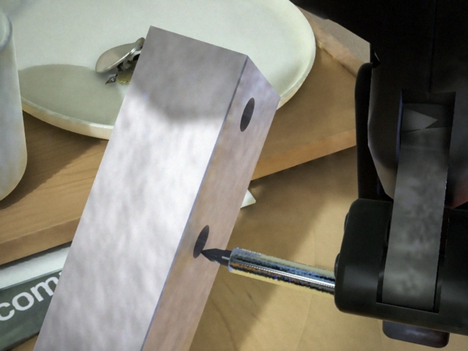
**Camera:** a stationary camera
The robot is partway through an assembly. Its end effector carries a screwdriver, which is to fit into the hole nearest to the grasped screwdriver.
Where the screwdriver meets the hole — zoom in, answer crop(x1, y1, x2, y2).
crop(150, 180, 270, 300)
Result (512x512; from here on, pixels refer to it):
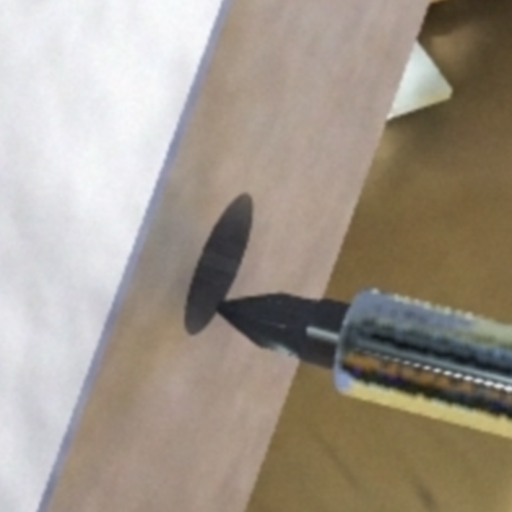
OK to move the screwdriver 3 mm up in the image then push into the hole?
Not yet. Swing the screwdriver's tail end 8° down in the image and 3° away from the camera, pivoting on its leading end. Then make that move, and push it straight in.
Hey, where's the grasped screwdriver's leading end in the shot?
(218, 306)
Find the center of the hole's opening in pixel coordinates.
(219, 264)
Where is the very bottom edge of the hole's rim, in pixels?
(190, 335)
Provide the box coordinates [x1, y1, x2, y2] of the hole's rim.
[184, 192, 253, 335]
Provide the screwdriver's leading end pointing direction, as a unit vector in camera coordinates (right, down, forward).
[-0.94, -0.20, 0.28]
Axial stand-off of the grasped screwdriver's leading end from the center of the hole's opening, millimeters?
1 mm
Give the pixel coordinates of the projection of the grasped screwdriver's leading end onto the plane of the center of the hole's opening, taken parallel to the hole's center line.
(204, 300)
